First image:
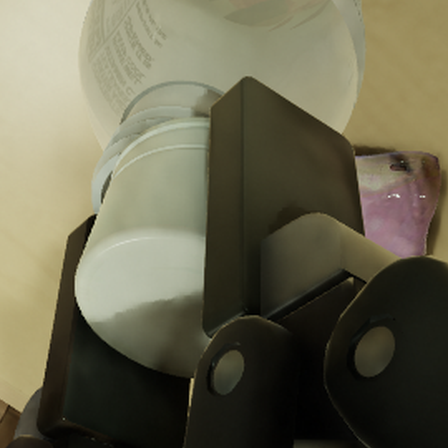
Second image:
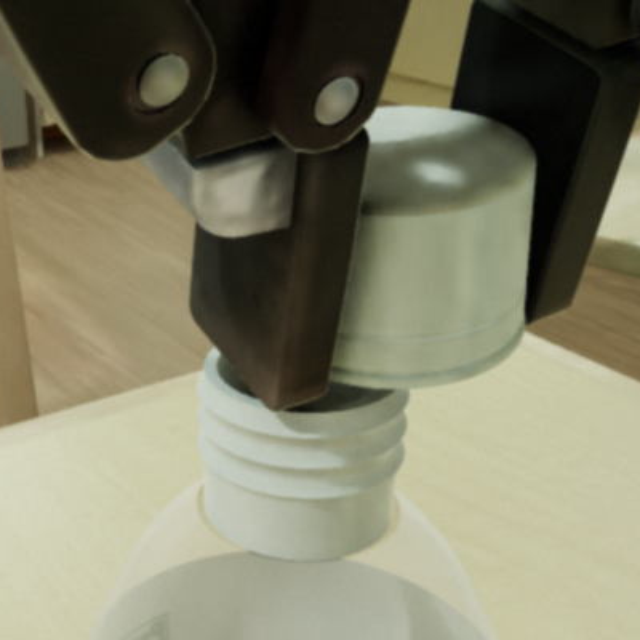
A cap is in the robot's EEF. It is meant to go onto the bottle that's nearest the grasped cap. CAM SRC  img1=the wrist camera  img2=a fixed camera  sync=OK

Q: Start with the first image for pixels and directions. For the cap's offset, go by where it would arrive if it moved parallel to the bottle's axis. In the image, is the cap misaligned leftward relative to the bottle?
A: No

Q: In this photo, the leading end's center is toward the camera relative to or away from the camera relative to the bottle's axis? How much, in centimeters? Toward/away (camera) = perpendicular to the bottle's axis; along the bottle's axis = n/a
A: 0.87 cm toward

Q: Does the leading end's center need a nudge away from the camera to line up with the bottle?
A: Yes

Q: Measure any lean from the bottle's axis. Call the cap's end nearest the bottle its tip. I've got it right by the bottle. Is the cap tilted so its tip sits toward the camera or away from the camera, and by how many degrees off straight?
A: Tip toward the camera, 6°
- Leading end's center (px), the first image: (213, 200)
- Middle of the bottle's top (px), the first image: (163, 209)
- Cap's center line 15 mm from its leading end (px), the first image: (194, 270)
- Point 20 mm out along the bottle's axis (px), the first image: (133, 288)
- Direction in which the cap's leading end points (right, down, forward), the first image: [0.23, -0.60, 0.76]
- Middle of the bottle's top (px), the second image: (302, 366)
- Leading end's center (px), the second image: (387, 321)
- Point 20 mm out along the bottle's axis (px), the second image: (307, 218)
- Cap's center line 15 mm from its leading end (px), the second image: (392, 214)
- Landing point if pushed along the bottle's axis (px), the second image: (385, 355)
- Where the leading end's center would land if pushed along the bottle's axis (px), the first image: (218, 182)

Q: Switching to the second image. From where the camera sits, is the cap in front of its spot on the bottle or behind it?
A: behind

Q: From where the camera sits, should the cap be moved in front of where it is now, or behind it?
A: in front

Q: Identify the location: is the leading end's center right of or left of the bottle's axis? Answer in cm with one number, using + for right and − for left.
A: 1.03

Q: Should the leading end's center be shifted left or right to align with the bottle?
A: Left
